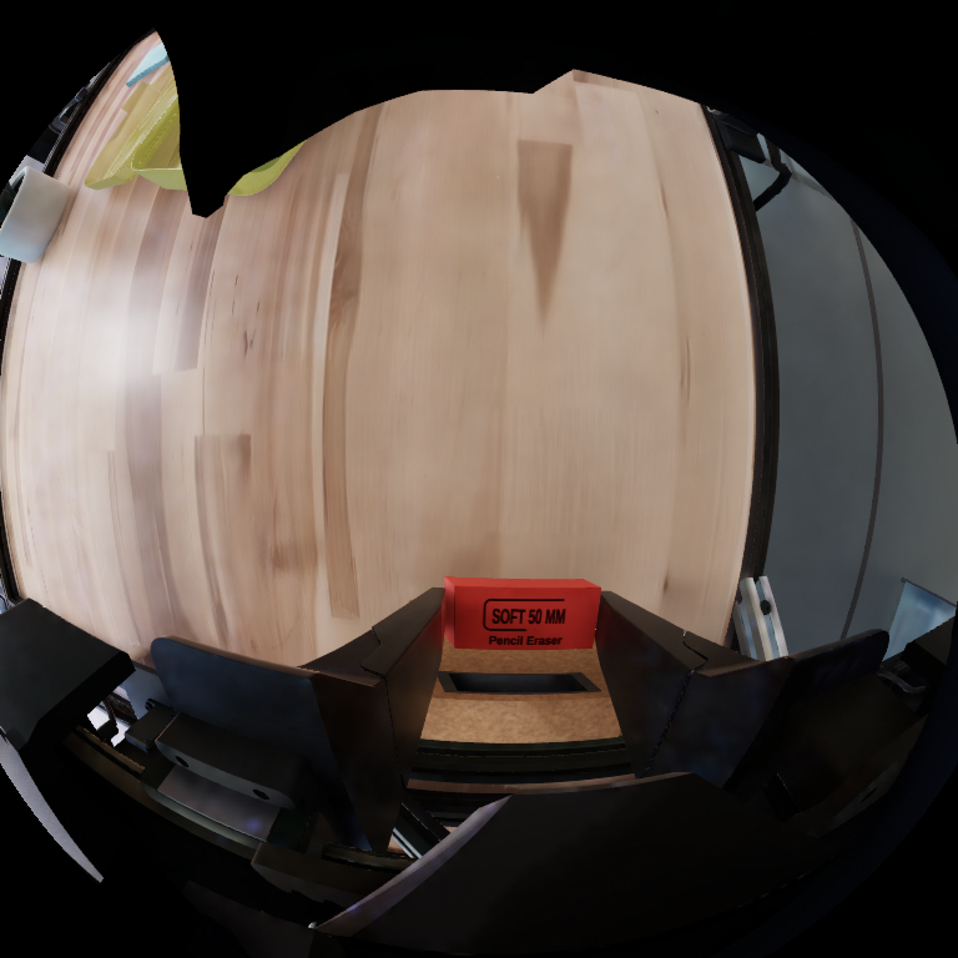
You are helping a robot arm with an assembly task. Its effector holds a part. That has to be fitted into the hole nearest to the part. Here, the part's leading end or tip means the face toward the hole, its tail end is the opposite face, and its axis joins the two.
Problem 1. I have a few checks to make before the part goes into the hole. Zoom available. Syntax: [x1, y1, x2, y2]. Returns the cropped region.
[400, 510, 670, 780]
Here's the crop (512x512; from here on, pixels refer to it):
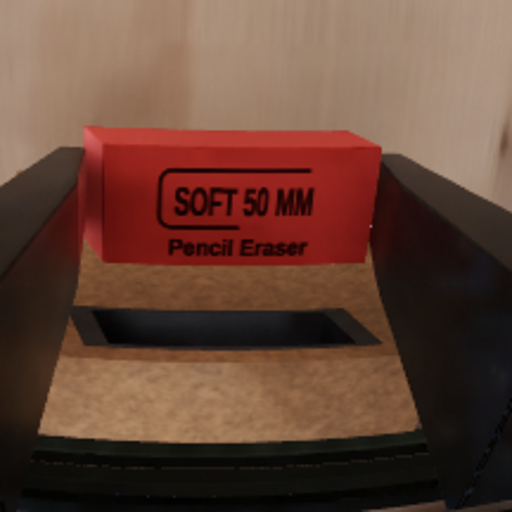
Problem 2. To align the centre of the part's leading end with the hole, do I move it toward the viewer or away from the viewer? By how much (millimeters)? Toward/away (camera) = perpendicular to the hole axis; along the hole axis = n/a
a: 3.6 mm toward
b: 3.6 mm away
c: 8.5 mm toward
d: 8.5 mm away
d
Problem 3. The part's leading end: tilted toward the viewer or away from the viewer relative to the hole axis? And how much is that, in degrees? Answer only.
Away, 1.1°
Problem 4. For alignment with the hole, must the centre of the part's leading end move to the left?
No
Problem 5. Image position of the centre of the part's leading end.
[223, 254]
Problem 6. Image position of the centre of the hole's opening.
[221, 329]
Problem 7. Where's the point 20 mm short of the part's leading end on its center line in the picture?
[231, 139]
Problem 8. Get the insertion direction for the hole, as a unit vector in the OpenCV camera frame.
[-0.03, 0.99, 0.11]
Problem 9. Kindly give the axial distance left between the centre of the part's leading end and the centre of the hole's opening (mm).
21.1 mm
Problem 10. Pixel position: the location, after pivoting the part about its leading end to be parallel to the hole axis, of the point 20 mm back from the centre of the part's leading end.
[231, 138]
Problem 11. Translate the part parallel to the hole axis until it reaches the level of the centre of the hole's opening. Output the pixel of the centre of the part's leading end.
[214, 358]
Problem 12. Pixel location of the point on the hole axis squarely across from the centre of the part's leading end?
[229, 229]
